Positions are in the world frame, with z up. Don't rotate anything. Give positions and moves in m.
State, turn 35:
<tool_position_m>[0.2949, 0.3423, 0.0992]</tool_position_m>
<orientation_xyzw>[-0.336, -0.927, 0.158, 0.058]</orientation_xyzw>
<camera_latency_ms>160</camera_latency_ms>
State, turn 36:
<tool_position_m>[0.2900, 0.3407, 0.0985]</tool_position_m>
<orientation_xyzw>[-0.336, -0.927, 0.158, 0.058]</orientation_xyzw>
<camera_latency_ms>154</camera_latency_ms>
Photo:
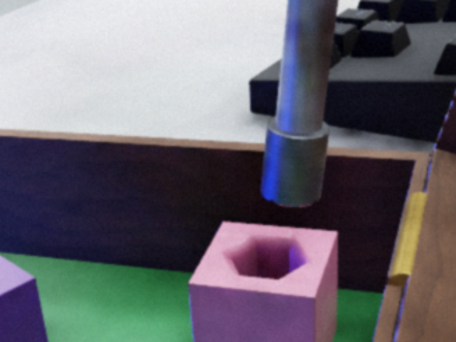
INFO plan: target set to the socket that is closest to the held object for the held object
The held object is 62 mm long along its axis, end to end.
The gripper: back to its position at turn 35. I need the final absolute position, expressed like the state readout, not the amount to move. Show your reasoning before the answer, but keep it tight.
Now at [0.2900, 0.3407, 0.0985]
Move by [0.0049, 0.0016, 0.0007]
x: 0.2900 + 0.0049 = 0.2949
y: 0.3407 + 0.0016 = 0.3423
z: 0.0985 + 0.0007 = 0.0992
Answer: [0.2949, 0.3423, 0.0992]

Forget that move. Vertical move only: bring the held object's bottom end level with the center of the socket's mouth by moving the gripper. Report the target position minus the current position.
[0.0000, 0.0000, -0.0183]

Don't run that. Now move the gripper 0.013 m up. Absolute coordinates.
[0.2900, 0.3407, 0.1115]
